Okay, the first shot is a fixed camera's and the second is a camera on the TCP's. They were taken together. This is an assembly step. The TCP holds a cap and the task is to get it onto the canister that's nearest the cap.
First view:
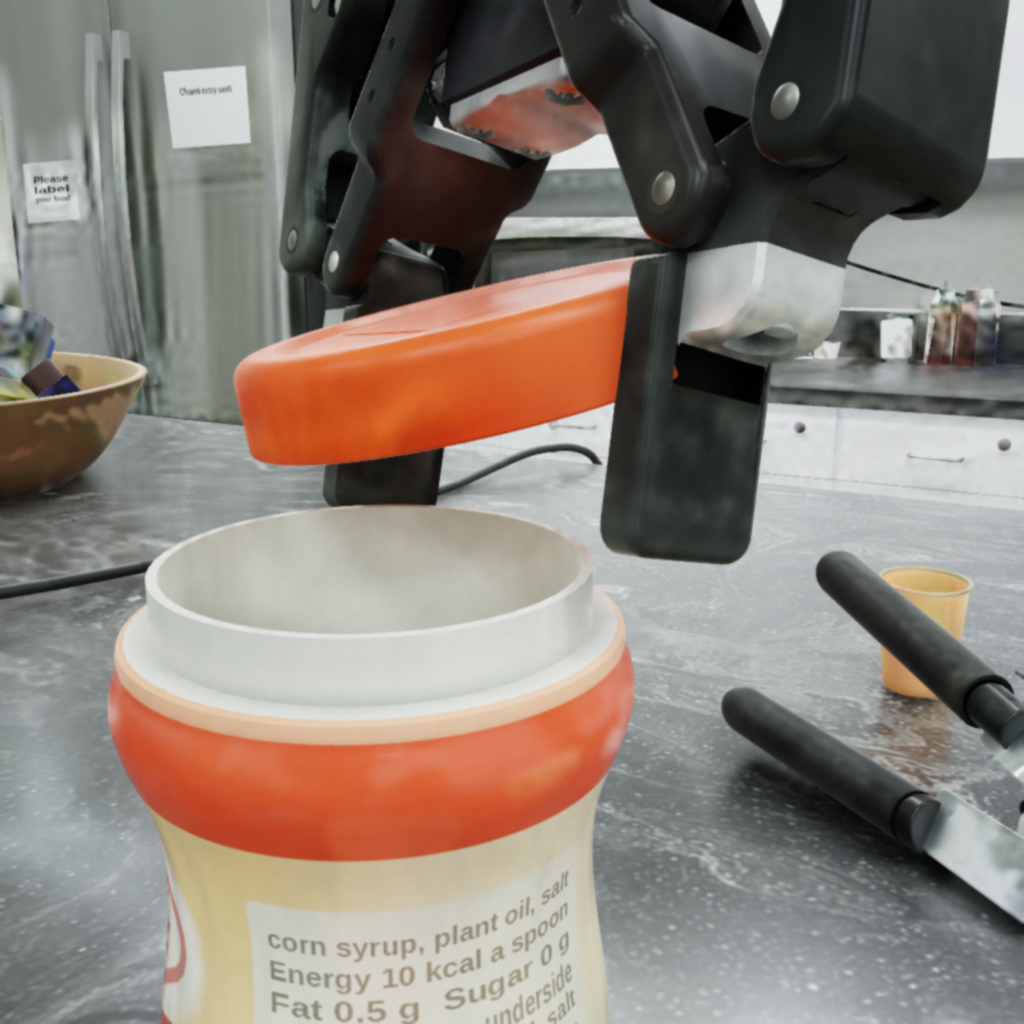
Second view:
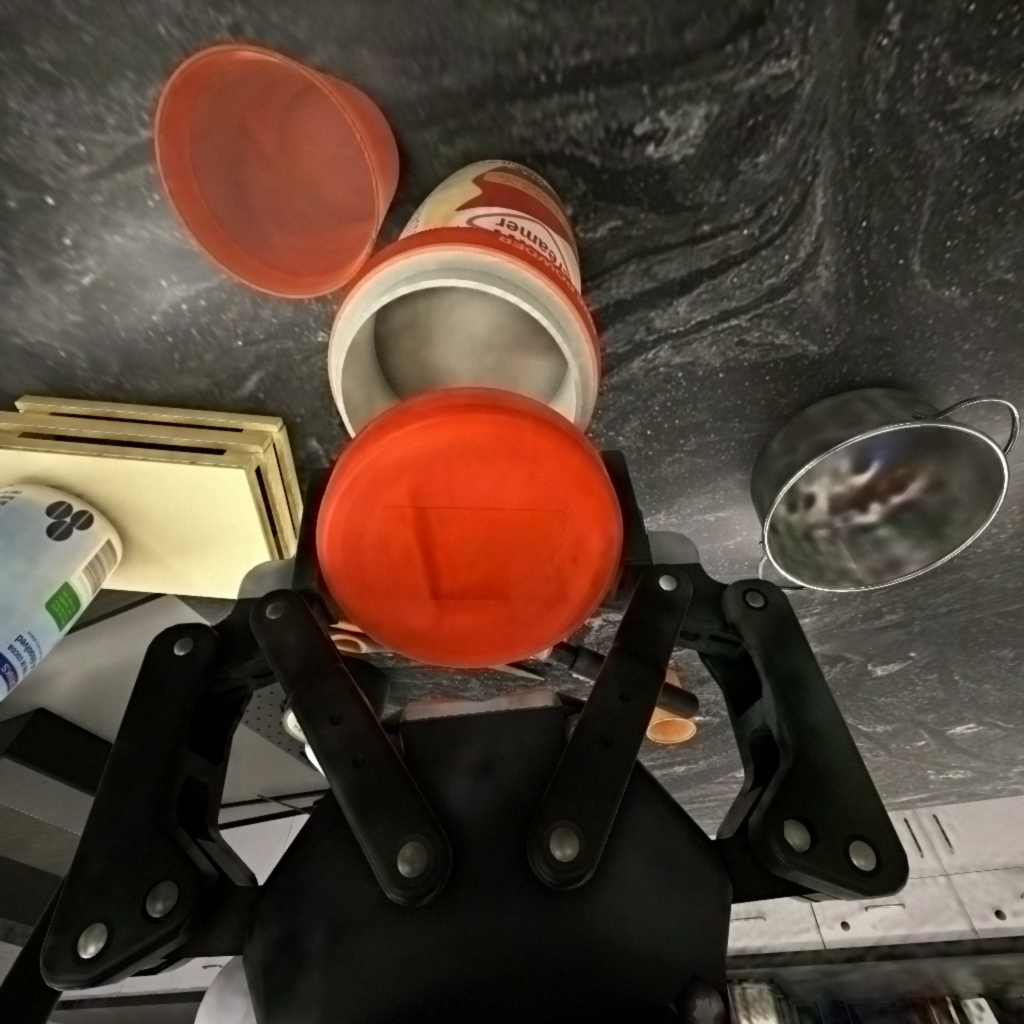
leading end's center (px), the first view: (485, 393)
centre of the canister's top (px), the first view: (374, 557)
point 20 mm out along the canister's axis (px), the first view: (370, 422)
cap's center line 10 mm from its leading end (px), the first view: (471, 330)
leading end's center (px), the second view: (473, 528)
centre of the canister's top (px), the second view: (458, 406)
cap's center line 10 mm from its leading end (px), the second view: (473, 549)
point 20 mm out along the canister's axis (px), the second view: (449, 449)
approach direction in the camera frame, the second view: [0.04, -0.64, 0.77]
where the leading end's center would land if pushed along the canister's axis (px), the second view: (480, 478)
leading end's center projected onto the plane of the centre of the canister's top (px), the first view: (486, 526)
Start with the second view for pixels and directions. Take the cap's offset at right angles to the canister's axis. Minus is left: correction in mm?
-9.2 mm
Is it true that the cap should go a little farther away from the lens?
No
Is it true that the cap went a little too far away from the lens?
Yes
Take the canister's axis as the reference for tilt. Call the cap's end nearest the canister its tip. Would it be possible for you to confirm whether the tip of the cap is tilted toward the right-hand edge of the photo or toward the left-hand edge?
It is tilted toward the left-hand edge.
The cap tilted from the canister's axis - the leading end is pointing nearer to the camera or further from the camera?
further
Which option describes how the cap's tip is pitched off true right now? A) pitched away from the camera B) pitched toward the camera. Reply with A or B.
A
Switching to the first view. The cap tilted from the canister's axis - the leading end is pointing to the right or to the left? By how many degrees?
right, 13°
